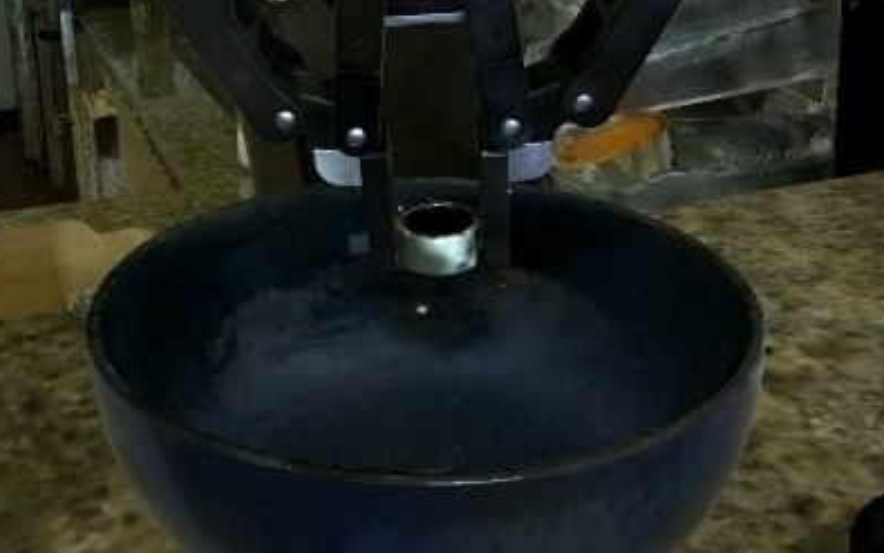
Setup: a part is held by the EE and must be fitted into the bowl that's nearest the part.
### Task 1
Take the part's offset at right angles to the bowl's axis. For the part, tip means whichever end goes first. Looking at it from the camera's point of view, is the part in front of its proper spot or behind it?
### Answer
behind

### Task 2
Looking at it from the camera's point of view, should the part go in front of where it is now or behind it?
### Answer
front

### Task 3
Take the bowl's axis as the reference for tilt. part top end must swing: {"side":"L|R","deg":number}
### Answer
{"side":"R","deg":2}

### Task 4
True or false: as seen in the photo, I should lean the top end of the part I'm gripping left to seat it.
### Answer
False

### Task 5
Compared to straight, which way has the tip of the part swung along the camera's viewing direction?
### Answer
Away from the camera

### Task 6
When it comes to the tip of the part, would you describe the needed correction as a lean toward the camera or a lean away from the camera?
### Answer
Toward

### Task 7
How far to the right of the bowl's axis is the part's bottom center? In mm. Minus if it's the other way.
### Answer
+7
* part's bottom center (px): [440, 254]
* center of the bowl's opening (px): [415, 280]
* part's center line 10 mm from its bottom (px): [438, 223]
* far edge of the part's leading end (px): [439, 235]
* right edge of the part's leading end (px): [482, 253]
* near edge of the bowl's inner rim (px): [412, 468]
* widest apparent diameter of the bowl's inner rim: 657 px
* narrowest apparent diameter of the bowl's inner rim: 288 px
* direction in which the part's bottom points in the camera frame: [0.09, 0.94, 0.34]
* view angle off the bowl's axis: 65 degrees
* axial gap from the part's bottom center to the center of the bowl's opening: 3 mm
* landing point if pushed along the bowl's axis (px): [440, 266]
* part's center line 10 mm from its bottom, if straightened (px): [439, 221]
